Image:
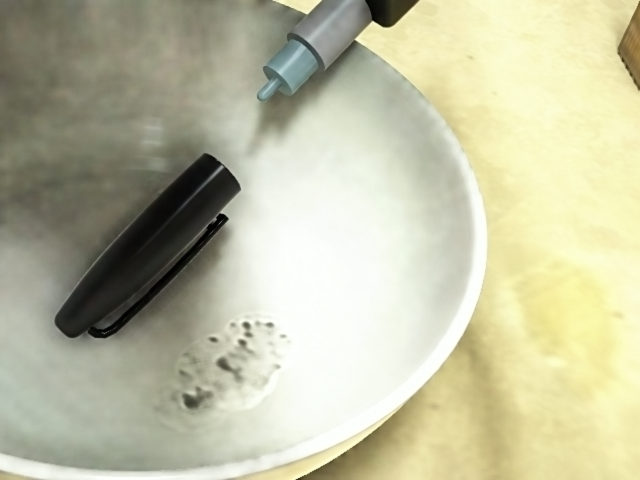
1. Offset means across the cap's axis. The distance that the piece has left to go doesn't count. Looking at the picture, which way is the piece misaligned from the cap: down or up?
Up
